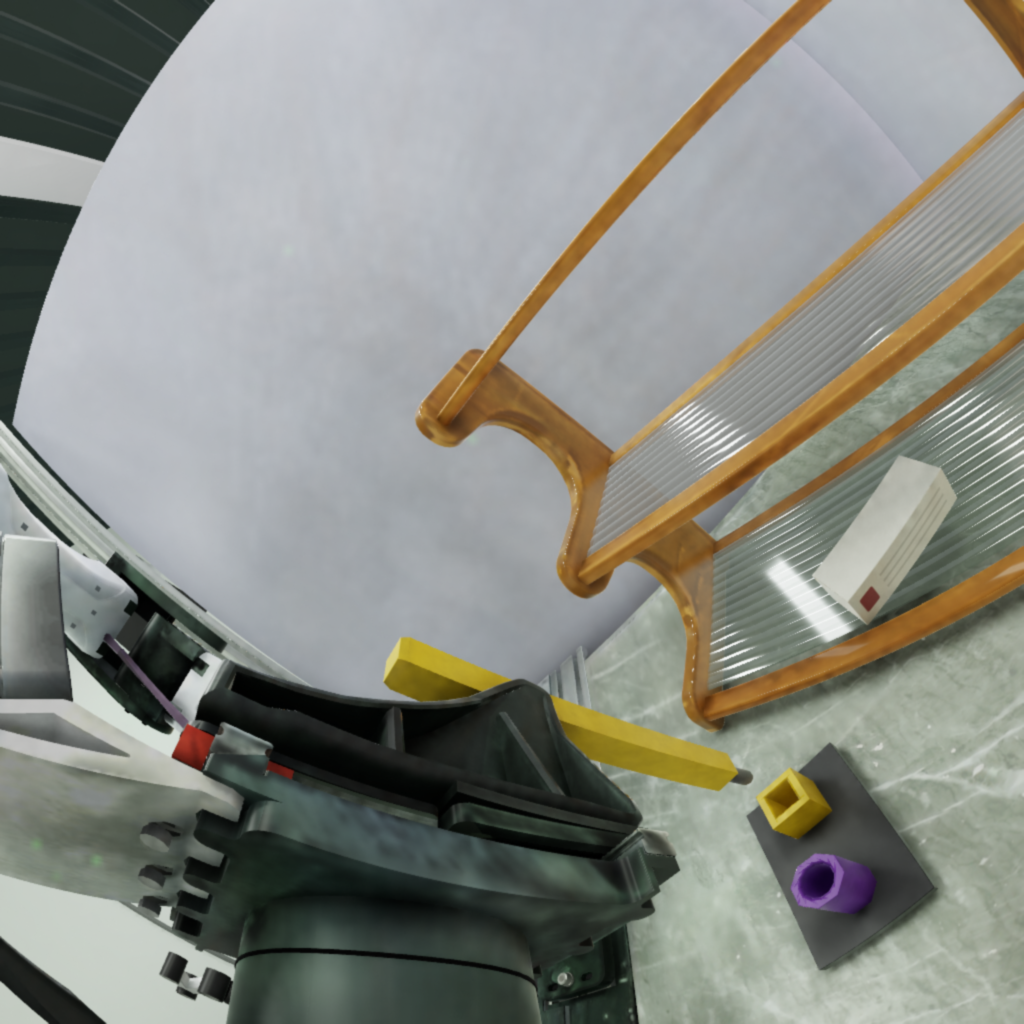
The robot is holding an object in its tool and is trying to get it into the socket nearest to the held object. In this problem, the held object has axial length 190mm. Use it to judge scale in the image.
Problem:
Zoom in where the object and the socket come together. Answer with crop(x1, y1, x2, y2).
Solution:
crop(690, 710, 820, 840)
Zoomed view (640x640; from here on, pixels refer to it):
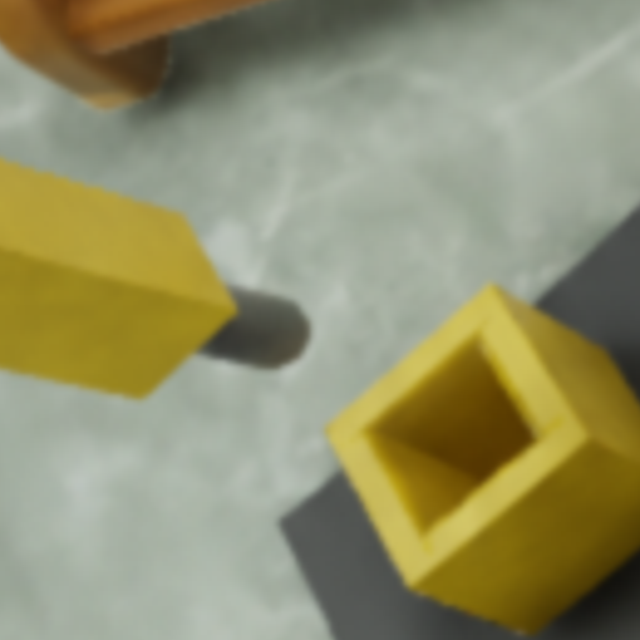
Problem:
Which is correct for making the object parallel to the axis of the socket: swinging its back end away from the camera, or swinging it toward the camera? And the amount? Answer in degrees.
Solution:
Away, 2.2°
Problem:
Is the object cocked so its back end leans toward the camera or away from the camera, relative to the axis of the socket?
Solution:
Toward
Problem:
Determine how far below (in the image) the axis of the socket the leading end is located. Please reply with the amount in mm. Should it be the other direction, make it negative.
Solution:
-1.3
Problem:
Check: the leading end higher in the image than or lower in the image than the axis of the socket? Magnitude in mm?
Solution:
Higher, 1.3 mm
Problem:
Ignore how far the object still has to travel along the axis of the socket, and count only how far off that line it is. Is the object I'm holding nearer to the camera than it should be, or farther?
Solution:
It's farther than it should be.
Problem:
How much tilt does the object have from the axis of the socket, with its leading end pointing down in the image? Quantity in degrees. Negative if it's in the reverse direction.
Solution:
-8.5
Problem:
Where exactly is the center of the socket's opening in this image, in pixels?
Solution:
(451,433)
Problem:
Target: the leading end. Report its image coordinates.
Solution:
(290,337)
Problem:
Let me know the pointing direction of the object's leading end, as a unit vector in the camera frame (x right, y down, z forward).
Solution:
[0.85, 0.45, 0.28]
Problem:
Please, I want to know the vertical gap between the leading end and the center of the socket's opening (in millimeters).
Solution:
30.4 mm
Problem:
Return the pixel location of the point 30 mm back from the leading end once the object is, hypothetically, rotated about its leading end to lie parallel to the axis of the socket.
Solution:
(128,250)
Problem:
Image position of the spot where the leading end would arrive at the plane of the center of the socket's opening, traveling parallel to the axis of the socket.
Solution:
(430,410)
